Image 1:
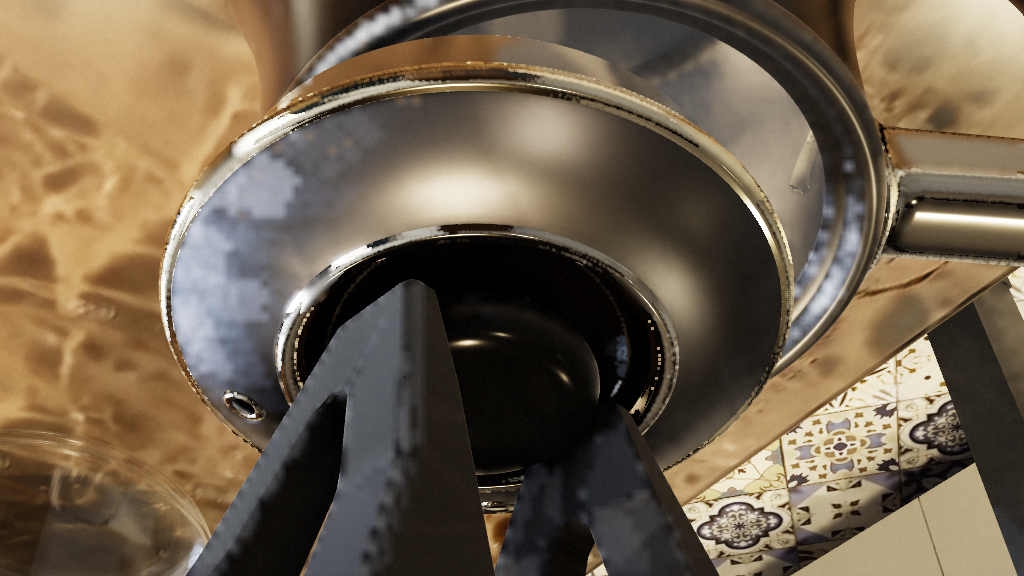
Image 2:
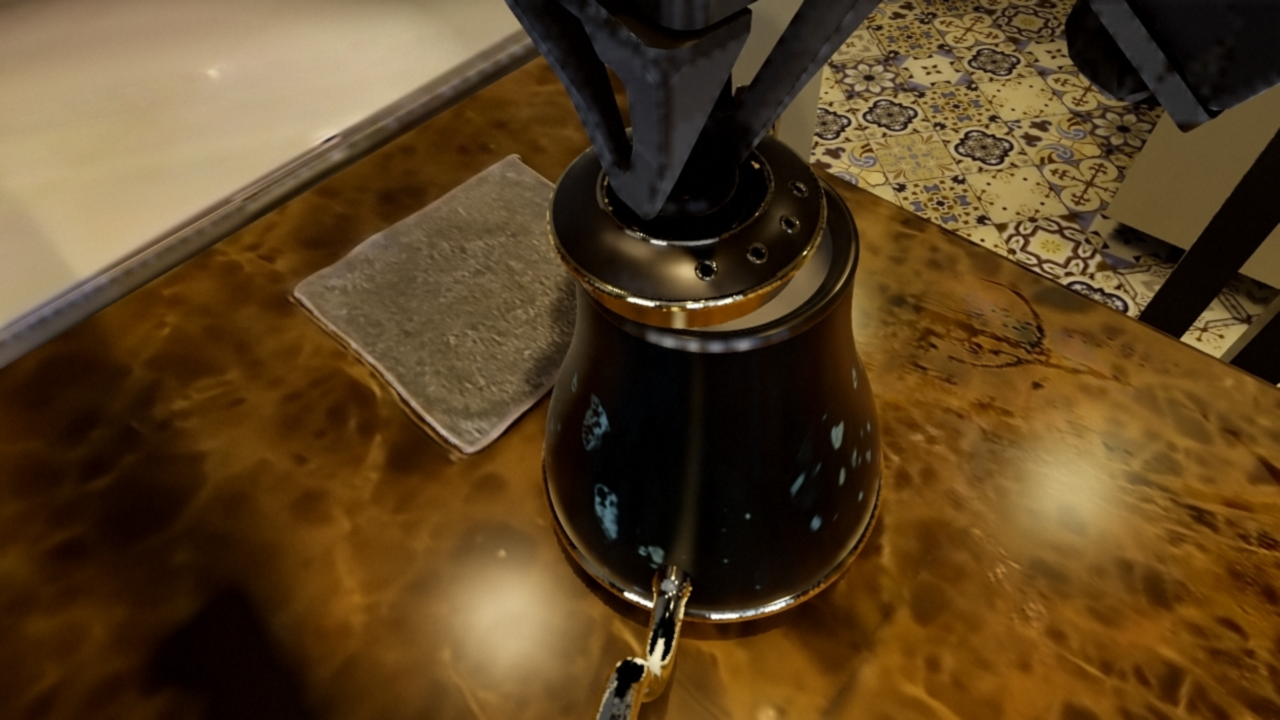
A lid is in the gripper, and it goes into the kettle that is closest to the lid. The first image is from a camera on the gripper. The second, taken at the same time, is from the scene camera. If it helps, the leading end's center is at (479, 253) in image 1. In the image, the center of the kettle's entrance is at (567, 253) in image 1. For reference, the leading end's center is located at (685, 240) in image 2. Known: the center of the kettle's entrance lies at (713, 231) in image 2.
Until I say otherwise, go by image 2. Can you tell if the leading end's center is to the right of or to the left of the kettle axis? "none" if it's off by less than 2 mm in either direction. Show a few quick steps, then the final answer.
Leading end at (685, 240), kettle at (713, 231)
Gap along the axis ≈ 7.8 mm
Pushed straight in, it lands at (685, 258)
Its miss has a component of 27.4 px to the left
Scale that way ≈ 3.18 px/mm
Offset = 27.4 / 3.18 = 8.6 mm
Final answer: Left
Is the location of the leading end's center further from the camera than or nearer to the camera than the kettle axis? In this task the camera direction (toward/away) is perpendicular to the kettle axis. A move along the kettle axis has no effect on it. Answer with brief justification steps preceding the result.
Image 2: leading end at (685, 240), kettle at (713, 231)
Image 1: leading end at (479, 253), kettle at (567, 253)
Let g be the gap along the axis, d the offset away from image 2's camera, and s the offset to the right in image 2
s ≈ -8.6 mm
In image 2 it looks -2.6 mm out along the axis: 0.73 g + 0.68 d + 0.02 s = -2.6
In image 1 it looks -12.0 mm across the axis (right is positive): 1.0 d - 0.01 s = -12.0
Solving: g = 7.9 mm, d = -12.1 mm
Final answer: Nearer
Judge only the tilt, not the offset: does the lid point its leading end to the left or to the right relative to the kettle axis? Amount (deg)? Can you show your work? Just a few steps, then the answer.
Leading end at (685, 240)
20 mm back along its center line: (684, 187)
If it were straight, that would be at (684, 187)
The difference has a component of 0.1 px to the right
At about 3.58 px/mm, that's 0.1 / 3.58 = 0.0 mm
Its tail end leans asin(0.0 / 20) = 0° that way
Final answer: 0 deg
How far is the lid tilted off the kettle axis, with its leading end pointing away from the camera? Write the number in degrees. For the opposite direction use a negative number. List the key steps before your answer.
Leading end at (685, 240)
20 mm back along its center line: (684, 187)
If it were straight, that would be at (684, 187)
The difference has a component of 0.4 px nearer to the camera
At about 2.33 px/mm, that's 0.4 / 2.33 = 0.2 mm
Its tail end leans asin(0.2 / 20) = 1° that way, so its leading end points further from the camera
Final answer: 1
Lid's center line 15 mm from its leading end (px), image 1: (478, 334)
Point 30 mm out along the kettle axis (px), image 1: (580, 414)
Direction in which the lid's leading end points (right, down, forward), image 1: [-0.01, -0.70, 0.71]
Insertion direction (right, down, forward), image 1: [-0.02, -0.70, 0.71]
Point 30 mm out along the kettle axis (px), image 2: (714, 153)
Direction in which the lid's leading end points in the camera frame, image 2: [0.07, 0.60, 0.80]
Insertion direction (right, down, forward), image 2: [0.07, 0.60, 0.80]
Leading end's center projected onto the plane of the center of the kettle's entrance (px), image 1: (479, 215)
